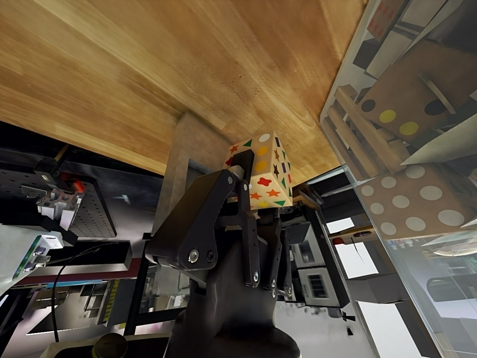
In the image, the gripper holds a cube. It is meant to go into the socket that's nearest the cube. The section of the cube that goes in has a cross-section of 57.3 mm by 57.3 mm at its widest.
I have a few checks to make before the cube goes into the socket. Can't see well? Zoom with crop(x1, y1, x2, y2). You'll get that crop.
crop(120, 110, 300, 290)
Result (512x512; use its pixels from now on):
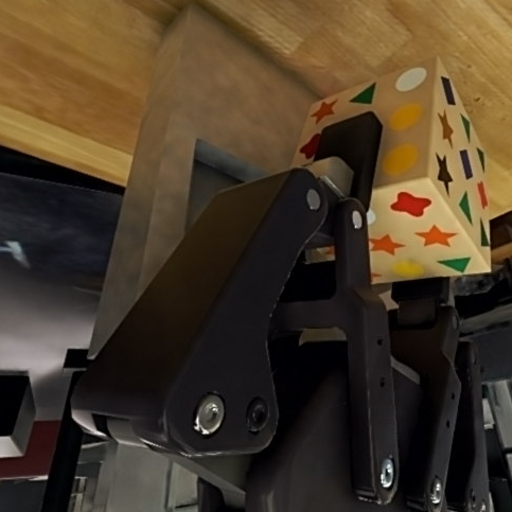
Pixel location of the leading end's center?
(332, 196)
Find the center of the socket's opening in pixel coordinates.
(257, 229)
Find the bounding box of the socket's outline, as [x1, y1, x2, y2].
[176, 136, 315, 318]
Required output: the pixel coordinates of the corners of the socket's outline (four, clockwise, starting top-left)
(196, 136), (308, 193), (315, 318), (176, 285)
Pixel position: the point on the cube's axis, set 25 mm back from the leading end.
(384, 183)
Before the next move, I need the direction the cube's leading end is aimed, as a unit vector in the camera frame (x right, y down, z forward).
[-0.83, 0.19, 0.53]
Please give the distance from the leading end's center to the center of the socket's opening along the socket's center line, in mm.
22.4
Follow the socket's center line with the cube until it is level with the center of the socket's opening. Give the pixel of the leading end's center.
(296, 216)
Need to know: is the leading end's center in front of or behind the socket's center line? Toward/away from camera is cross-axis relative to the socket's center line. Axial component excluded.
behind
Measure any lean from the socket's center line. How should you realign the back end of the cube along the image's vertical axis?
Tilt it up
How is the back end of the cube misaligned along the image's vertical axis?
Tilted down
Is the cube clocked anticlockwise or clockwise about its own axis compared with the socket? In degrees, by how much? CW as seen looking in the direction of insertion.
12 degrees clockwise
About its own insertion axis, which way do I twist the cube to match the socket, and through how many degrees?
Counterclockwise, through 12 degrees.
